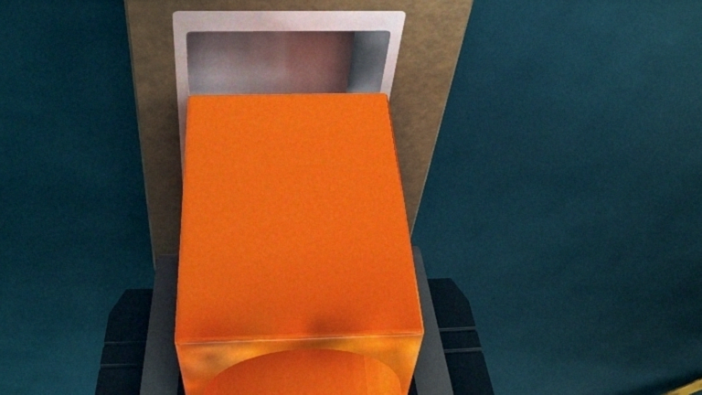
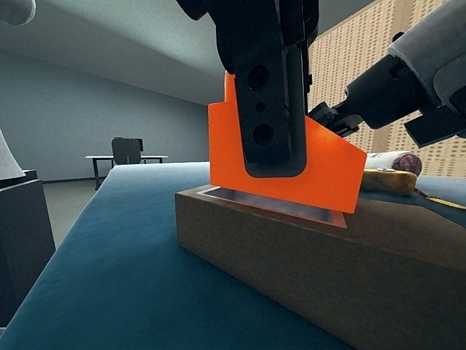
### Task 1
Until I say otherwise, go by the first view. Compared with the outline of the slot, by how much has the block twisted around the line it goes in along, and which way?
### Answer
Anticlockwise, 3°.

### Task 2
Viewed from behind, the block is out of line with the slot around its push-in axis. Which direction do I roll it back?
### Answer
Clockwise

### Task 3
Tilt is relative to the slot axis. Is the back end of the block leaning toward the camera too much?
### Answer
No

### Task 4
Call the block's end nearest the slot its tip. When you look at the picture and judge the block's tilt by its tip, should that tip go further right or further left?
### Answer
The tip should go further left.

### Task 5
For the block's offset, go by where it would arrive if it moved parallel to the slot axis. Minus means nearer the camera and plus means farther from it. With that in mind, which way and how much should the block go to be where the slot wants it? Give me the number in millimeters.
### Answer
-5.4 mm

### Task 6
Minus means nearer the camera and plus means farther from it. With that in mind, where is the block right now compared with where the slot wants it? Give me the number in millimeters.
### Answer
+5.4 mm

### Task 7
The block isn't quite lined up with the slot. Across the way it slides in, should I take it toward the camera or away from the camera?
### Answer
toward
